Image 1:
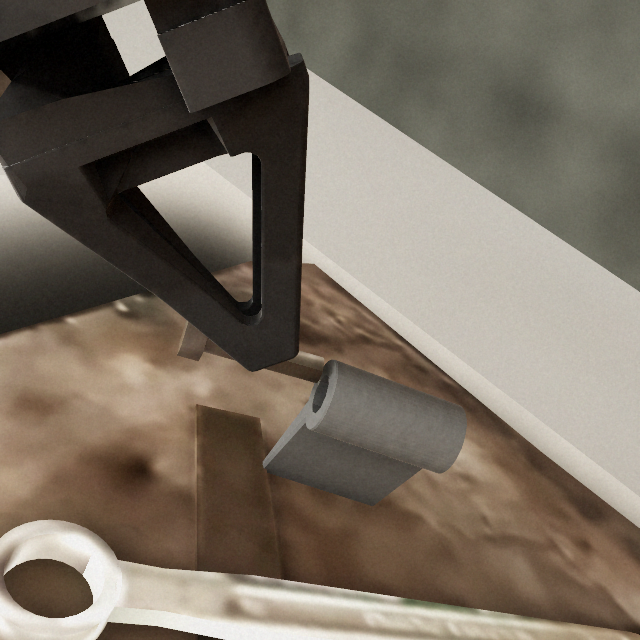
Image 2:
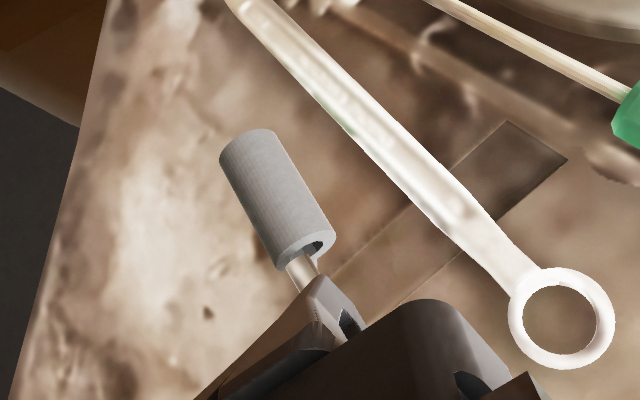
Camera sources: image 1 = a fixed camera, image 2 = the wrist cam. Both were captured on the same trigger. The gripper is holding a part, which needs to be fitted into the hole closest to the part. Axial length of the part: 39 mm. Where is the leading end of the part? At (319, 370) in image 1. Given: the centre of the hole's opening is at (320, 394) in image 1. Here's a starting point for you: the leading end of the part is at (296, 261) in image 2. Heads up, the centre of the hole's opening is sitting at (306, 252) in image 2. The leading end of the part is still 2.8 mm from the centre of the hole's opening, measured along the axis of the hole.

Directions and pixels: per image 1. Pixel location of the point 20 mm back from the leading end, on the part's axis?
(251, 350)

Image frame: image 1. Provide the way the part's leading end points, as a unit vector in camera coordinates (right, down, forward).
[0.93, 0.28, 0.22]

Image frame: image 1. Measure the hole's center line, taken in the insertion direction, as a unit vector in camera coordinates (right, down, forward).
[0.91, 0.34, 0.24]

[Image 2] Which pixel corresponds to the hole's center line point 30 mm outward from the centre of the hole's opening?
(356, 338)

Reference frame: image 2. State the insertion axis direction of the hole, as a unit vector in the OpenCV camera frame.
[-0.48, -0.78, 0.40]

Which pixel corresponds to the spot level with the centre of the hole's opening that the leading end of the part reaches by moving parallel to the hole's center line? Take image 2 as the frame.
(292, 253)

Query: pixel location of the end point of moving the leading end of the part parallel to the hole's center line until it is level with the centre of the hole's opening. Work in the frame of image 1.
(328, 373)

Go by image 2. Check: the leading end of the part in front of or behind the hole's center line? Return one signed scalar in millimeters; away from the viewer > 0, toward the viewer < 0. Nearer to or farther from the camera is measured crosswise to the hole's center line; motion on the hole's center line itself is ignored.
-4.8

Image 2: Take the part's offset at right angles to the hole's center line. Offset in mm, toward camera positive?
4.8 mm
